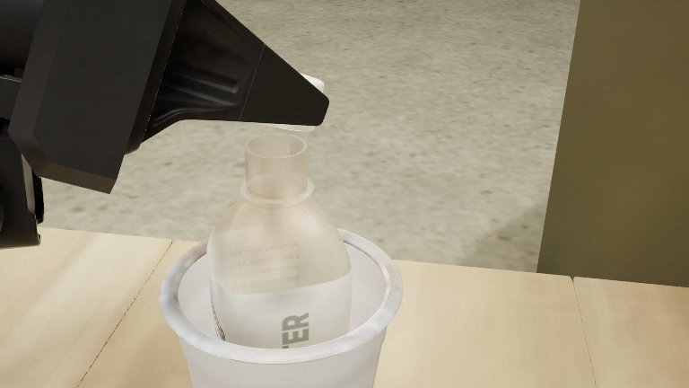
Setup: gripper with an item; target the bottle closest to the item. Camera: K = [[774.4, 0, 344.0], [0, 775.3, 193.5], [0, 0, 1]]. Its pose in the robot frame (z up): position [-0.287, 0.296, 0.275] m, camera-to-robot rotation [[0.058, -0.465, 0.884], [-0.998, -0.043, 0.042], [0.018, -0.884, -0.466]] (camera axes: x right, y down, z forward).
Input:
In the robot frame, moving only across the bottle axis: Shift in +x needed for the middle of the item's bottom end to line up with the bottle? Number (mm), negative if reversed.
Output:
-0.1

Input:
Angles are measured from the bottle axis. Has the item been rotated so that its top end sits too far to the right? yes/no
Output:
yes

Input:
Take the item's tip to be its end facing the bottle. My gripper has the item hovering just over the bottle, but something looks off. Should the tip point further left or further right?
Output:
Further right.

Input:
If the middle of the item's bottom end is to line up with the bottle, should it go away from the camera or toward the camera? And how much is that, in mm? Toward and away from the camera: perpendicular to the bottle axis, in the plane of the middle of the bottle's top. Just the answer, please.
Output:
toward, 0.3 mm

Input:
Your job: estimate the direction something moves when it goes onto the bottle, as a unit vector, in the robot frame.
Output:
[0.00, 0.00, -1.00]

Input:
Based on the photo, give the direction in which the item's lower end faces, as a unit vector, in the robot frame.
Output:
[-0.26, 0.20, -0.94]

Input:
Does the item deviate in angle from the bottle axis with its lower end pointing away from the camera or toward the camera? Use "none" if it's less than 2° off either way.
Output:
toward

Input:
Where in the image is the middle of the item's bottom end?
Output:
(273, 120)

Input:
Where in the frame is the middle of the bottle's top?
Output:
(275, 145)

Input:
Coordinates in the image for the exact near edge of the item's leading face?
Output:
(275, 127)

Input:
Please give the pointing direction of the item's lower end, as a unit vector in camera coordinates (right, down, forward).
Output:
[-0.24, 0.95, 0.22]

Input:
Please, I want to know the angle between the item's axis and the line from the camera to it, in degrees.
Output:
82°

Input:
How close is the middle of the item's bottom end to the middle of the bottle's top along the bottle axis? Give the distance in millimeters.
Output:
10.4 mm

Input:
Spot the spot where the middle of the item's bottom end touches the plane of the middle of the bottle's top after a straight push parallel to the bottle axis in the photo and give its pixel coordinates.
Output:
(273, 144)
